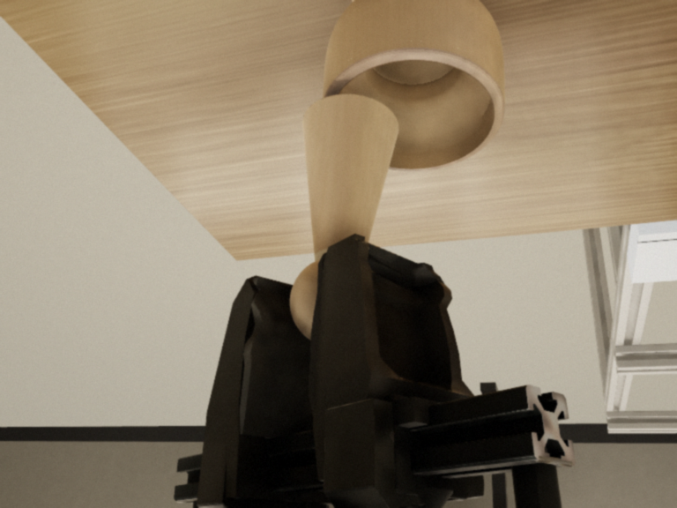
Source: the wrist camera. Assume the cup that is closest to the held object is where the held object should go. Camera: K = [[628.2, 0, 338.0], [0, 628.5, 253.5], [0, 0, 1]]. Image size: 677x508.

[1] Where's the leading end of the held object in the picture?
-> (350, 126)
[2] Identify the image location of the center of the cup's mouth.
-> (411, 119)
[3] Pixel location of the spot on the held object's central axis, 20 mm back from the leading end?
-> (344, 191)
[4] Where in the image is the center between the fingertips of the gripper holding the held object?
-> (332, 267)
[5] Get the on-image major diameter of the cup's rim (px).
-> 162
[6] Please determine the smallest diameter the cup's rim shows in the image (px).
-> 108
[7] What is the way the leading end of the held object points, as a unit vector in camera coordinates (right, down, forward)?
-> [0.08, -0.88, 0.47]
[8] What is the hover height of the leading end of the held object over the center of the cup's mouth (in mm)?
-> 5
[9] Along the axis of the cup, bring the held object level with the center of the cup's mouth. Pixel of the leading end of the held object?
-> (351, 112)
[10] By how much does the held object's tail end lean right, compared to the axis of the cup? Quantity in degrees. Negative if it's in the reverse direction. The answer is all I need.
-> 0
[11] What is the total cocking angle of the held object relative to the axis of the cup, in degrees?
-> 1
